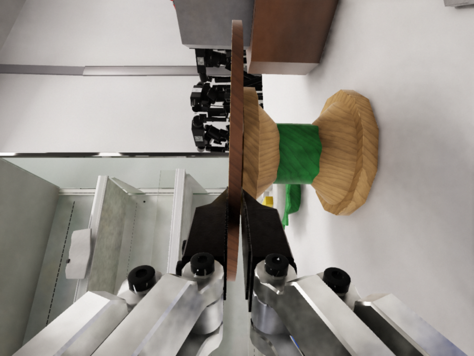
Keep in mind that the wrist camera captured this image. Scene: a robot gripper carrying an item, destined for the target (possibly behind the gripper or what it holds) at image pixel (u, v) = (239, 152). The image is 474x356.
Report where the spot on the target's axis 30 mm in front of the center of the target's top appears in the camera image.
(202, 151)
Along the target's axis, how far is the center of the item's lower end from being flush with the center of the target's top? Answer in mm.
3.6 mm
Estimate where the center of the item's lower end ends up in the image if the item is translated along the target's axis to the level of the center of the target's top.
(241, 156)
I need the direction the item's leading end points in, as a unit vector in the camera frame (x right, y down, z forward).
[1.00, 0.02, 0.03]
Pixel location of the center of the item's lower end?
(236, 156)
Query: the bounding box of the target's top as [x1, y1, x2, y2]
[237, 88, 243, 213]
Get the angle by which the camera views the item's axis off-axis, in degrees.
88
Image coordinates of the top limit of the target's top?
(240, 89)
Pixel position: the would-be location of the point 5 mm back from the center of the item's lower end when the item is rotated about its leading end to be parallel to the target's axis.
(229, 156)
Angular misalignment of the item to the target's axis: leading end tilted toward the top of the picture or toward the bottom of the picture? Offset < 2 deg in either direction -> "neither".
neither
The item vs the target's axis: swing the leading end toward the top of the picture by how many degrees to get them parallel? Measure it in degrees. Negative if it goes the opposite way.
1
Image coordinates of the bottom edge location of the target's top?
(238, 212)
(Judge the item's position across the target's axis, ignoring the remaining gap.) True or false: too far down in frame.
True
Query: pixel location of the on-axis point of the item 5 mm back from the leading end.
(229, 156)
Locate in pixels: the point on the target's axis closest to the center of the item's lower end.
(235, 152)
